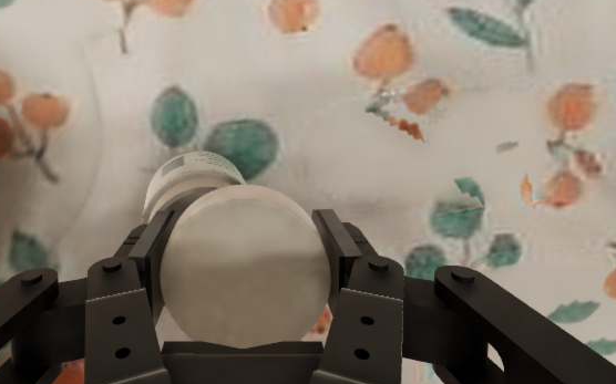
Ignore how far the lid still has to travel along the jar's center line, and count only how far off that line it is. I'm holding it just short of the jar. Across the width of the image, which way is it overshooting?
To the right.
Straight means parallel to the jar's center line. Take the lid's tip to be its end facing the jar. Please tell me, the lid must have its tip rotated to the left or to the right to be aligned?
To the left.
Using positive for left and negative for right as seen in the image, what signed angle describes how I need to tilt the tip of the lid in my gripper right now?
10°
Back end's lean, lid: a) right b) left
b
